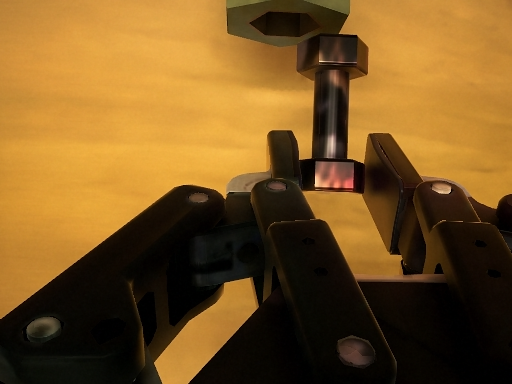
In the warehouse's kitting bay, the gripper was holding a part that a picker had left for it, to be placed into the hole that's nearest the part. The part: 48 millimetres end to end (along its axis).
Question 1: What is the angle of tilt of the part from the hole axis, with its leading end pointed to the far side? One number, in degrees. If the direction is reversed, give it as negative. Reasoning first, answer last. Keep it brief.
Leading end at (333, 41)
30 mm back along its center line: (330, 135)
If it were straight, that would be at (330, 135)
The difference has a component of 0.5 px to the far side
At about 0.59 px/mm, that's 0.5 / 0.59 = 0.8 mm
Its tail end leans asin(0.8 / 30) = 2° that way, so its leading end points to the near side
Final answer: -2
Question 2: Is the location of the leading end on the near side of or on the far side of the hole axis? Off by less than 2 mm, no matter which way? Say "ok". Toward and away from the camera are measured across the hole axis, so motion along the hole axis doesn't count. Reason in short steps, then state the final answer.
Leading end at (333, 41), hole at (285, 24)
Gap along the axis ≈ 6.7 mm
Pushed straight in, it lands at (333, 21)
Its miss has a component of 3.9 px to the near side
Scale that way ≈ 1.2 px/mm
Offset = 3.9 / 1.2 = 3.2 mm
Final answer: near side
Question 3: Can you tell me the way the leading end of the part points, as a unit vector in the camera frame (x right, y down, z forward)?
[0.04, -1.00, 0.05]
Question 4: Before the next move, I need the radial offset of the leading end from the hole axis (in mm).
16.0
